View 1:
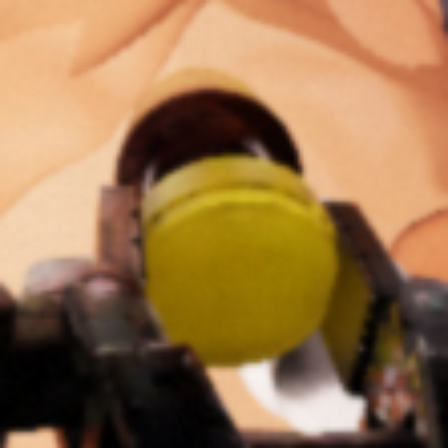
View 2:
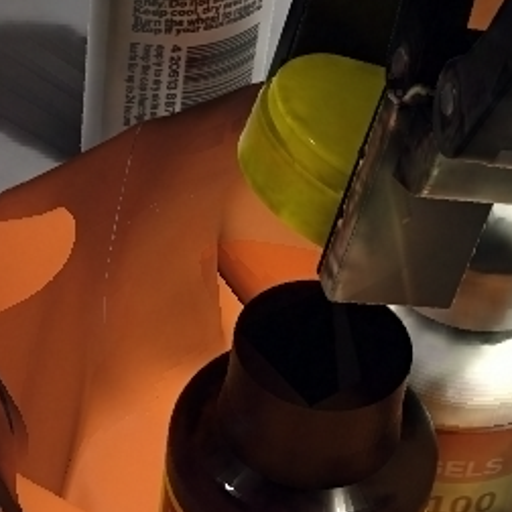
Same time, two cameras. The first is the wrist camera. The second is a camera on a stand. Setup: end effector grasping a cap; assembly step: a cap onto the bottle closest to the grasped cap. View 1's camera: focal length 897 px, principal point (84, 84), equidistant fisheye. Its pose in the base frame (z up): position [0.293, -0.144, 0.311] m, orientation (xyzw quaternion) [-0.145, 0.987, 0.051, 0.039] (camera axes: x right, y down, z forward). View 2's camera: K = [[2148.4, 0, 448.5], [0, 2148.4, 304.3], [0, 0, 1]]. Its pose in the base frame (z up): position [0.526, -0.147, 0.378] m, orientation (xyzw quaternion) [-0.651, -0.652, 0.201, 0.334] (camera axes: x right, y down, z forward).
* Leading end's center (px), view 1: (227, 246)
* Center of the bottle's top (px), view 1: (214, 206)
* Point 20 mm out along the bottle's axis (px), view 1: (219, 227)
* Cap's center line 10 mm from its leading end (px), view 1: (233, 277)
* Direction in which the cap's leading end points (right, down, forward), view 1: [0.03, -0.41, 0.91]
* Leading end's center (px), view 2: (350, 192)
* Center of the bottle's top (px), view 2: (323, 343)
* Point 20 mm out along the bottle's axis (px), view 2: (339, 262)
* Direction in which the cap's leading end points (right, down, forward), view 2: [-0.45, 0.74, 0.50]
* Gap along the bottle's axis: 35.2 mm
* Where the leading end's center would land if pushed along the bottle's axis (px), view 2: (321, 340)
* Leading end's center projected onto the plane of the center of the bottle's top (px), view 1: (217, 206)

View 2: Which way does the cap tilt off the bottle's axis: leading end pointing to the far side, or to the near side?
Near side

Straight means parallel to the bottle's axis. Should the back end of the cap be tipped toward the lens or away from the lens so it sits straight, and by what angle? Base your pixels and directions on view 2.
Toward the lens, 12°

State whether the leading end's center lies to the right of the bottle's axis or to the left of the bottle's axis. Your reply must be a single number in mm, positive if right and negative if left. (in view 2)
-0.4
